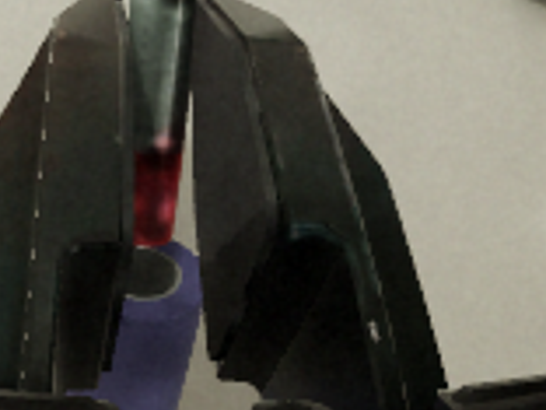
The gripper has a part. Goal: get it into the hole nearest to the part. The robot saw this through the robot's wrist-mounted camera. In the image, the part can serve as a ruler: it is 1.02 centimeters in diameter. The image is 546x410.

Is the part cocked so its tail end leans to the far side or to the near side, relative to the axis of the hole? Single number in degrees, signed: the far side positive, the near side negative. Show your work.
If it were straight, the part would be seen about 53° from end-on
It's seen about 70° from end-on
Its tail end leans 70 - 53 = 17° to the far side, so its leading end points to the near side
=> 17
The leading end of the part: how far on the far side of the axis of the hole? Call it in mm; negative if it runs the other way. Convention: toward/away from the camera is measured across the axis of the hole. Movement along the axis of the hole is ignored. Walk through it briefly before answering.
Leading end at (138, 244), hole at (140, 272)
Gap along the axis ≈ 5.6 mm
Pushed straight in, it lands at (133, 271)
Its miss has a component of 0.7 px to the near side
Scale that way ≈ 4.0 px/mm
Offset = 0.7 / 4.0 = 0.2 mm
=> -0.2
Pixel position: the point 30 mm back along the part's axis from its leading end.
(160, 49)
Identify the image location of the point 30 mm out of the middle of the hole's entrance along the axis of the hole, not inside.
(165, 103)
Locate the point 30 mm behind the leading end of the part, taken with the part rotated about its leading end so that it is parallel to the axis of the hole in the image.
(163, 65)
